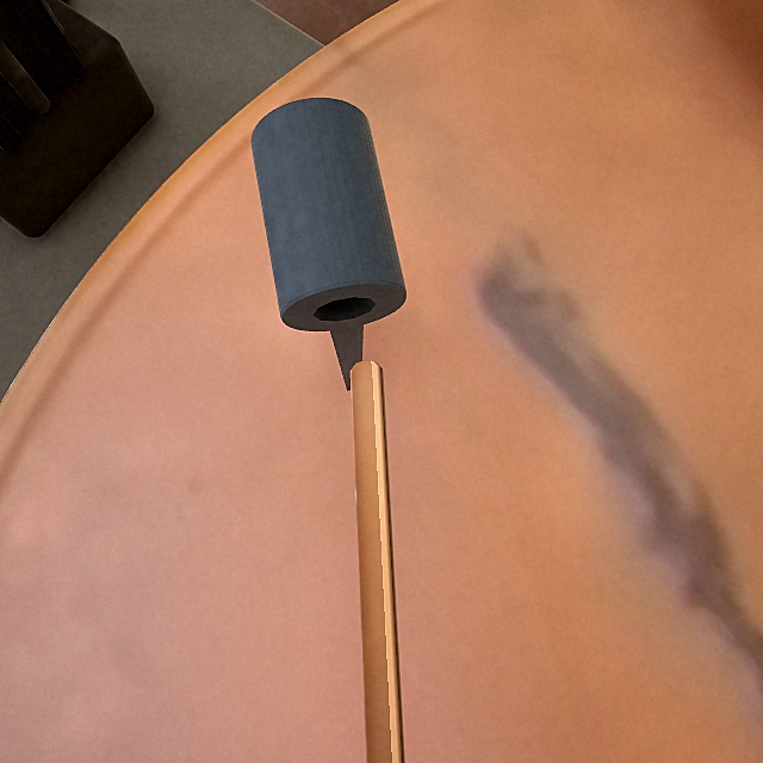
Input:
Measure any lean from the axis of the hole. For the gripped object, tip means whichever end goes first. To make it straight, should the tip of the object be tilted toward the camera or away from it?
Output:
The tip should be tilted 7° toward the camera.
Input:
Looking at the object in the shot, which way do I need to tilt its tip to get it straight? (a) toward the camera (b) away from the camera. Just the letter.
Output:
a
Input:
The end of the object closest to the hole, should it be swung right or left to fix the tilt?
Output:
It should be swung left.
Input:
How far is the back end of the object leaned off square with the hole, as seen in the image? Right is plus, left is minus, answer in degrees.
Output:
-8°
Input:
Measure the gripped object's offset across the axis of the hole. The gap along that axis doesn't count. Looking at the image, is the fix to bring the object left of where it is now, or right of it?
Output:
The fix is to bring it left.
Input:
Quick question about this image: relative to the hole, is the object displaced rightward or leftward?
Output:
It's displaced rightward.
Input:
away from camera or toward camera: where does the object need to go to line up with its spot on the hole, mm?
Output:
toward camera, 6.9 mm
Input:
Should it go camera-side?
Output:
Yes.
